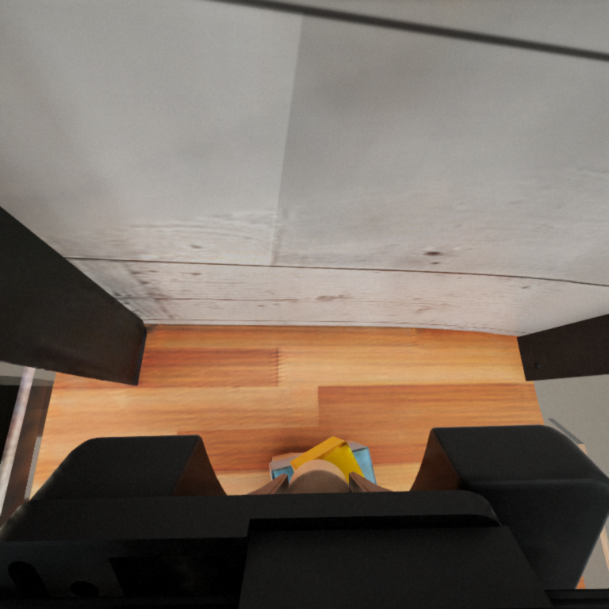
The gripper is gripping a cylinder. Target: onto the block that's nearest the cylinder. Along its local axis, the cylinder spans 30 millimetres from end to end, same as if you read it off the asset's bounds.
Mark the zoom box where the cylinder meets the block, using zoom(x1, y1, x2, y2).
zoom(220, 380, 420, 580)
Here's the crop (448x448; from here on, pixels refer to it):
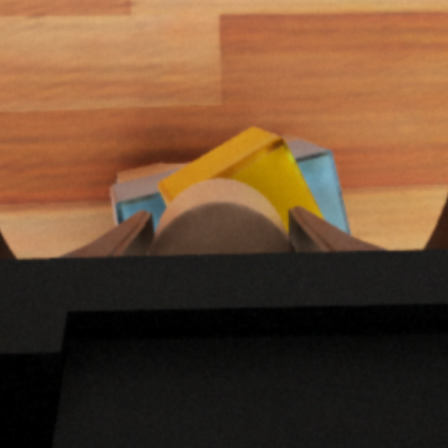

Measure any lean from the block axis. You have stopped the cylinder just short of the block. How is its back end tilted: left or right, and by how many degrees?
Left, 11.0°

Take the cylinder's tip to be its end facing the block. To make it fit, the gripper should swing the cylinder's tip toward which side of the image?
Left

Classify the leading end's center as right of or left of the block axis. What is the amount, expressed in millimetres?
left, 9.6 mm

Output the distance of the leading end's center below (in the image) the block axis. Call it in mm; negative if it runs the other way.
2.6

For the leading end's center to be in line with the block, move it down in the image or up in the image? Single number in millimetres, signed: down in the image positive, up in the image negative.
-2.6

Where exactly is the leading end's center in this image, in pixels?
[221, 253]

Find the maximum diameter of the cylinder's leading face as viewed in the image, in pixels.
155 px

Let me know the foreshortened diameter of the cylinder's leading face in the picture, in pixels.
136 px

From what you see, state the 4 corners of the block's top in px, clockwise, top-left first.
[169, 204], [284, 135], [346, 259], [231, 337]

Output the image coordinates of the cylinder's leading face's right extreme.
[289, 253]

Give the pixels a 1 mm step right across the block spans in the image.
4.4

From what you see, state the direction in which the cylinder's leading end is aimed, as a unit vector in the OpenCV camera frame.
[0.04, 0.31, 0.95]

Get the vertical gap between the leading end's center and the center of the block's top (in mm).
5.2 mm

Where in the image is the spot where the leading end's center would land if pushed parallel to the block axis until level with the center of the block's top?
[216, 247]
